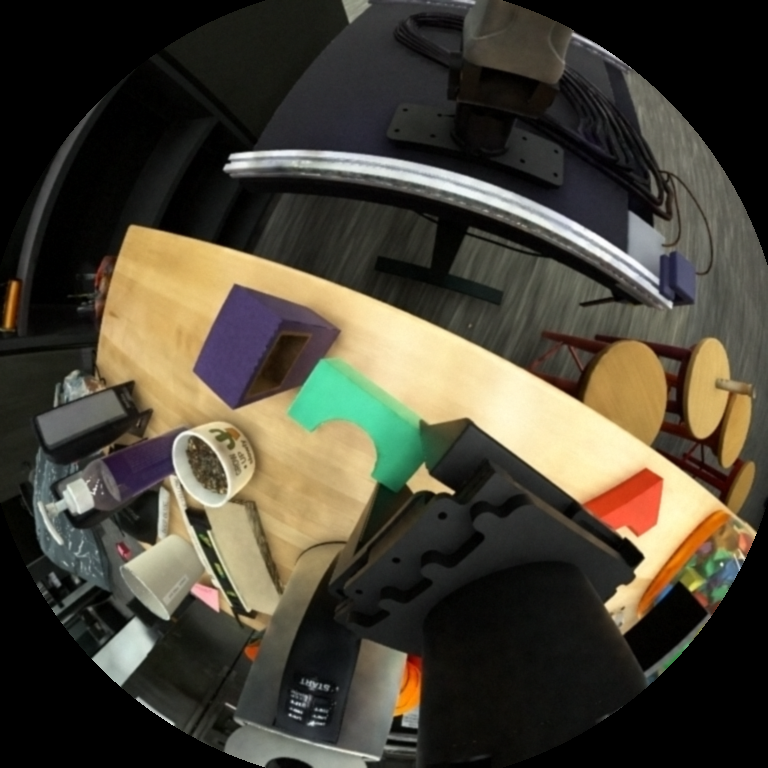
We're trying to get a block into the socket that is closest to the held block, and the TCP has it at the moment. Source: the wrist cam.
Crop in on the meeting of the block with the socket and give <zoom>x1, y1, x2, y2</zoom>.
<zoom>170, 210, 480, 520</zoom>
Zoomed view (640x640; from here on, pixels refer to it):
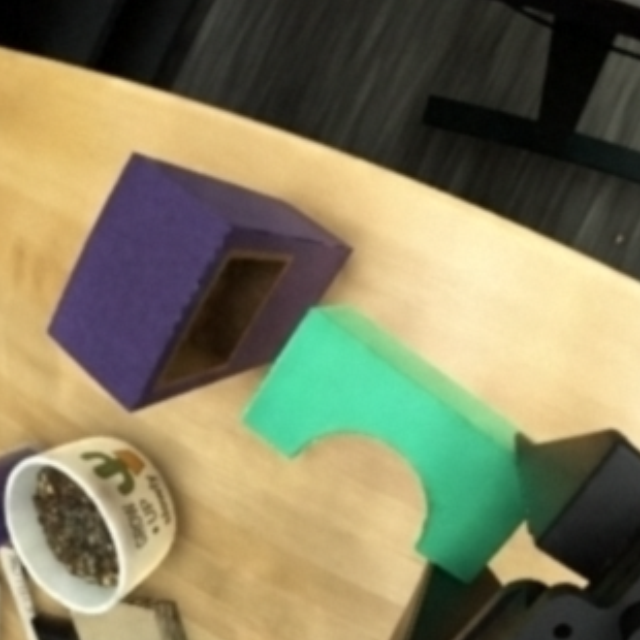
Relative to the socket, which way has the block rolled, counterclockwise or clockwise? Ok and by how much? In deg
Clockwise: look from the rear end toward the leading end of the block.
1° clockwise
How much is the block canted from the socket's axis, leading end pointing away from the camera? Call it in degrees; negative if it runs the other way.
0
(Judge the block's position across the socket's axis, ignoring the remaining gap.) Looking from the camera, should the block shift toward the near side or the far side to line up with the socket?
Far side
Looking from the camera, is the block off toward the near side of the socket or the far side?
Near side
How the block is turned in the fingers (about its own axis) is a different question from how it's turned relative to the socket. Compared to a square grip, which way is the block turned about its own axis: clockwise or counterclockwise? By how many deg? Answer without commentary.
1° clockwise
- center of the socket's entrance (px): (227, 317)
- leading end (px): (297, 357)
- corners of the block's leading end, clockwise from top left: (311, 305), (349, 303), (287, 397), (239, 420)
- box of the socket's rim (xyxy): [160, 257, 288, 384]
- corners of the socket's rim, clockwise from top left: (230, 257), (288, 261), (226, 363), (160, 384)
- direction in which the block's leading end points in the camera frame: [-0.81, -0.59, 0.02]
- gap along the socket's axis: 25.6 mm
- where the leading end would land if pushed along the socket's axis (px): (231, 306)
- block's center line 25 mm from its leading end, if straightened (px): (367, 410)
